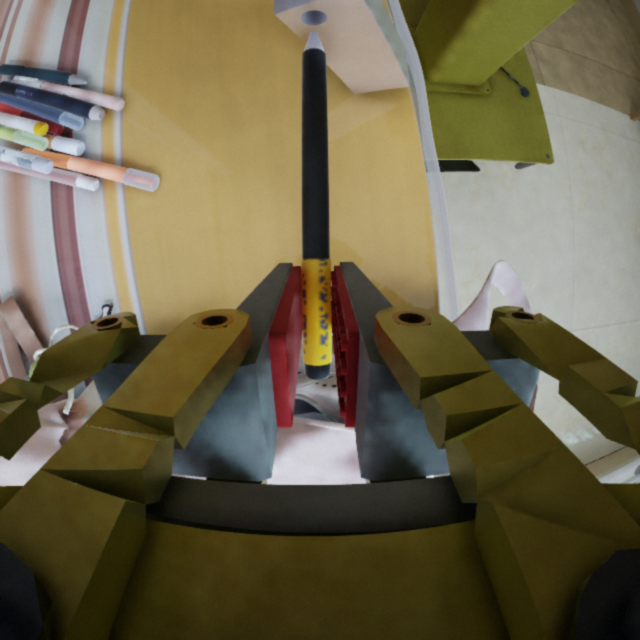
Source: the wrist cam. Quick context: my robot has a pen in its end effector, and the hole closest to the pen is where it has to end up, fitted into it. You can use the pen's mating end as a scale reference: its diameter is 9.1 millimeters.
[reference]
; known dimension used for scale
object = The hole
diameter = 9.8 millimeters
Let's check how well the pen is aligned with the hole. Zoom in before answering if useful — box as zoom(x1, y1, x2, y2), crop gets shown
zoom(270, 0, 370, 100)
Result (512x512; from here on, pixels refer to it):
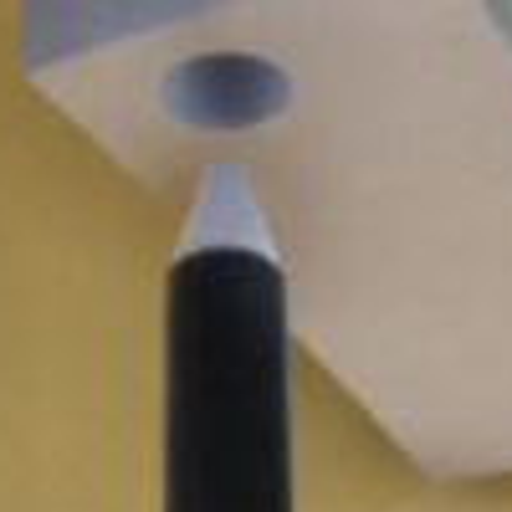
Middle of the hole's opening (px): (224, 91)
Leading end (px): (224, 159)
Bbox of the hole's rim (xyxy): [156, 53, 292, 128]
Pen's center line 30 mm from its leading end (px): (226, 450)
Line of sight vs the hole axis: 50°
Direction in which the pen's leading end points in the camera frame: [-0.01, -0.99, -0.15]
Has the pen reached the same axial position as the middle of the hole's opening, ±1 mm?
Yes
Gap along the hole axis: 0.7 mm
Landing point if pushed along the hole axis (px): (224, 152)
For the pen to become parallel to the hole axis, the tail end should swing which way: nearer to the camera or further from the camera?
Further
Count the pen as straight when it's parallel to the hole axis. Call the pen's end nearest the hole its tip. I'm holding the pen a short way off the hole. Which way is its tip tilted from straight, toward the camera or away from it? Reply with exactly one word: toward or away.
away
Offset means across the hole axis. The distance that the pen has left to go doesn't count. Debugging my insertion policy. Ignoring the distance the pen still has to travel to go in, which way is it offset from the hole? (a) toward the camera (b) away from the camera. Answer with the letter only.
b
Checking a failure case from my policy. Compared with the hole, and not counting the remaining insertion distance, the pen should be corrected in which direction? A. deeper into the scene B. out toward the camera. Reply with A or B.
B
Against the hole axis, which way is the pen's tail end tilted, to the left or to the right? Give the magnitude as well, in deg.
Left, 1°
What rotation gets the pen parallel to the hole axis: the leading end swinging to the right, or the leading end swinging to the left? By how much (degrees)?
Left, 1°
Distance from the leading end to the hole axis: 8.3 mm
